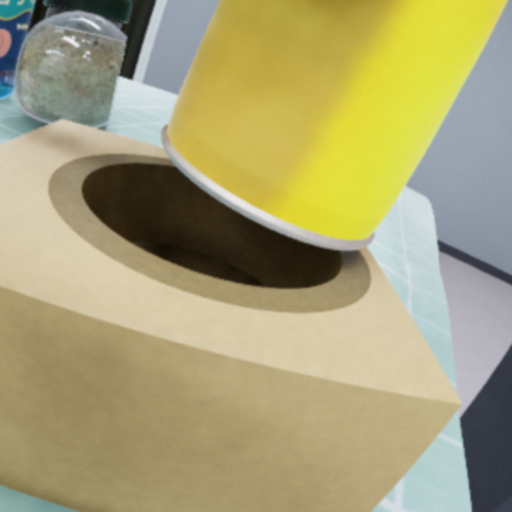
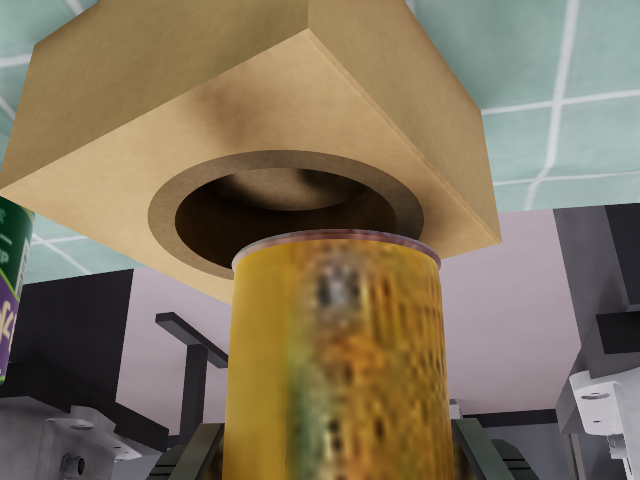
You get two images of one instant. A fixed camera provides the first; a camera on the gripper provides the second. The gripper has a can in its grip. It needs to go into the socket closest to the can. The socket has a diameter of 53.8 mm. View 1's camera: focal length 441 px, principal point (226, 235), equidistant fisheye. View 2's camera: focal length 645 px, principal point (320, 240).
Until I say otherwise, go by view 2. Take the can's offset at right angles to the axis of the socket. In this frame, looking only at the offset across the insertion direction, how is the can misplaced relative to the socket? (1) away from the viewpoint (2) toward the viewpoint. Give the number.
1
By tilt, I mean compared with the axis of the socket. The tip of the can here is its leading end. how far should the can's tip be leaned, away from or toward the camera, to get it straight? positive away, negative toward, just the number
+8°
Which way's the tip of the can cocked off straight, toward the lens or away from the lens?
Toward
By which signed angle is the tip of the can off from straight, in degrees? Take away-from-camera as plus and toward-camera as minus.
-8°
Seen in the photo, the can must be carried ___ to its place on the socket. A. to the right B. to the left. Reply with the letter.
B
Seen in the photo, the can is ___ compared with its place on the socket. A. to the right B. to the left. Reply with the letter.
A
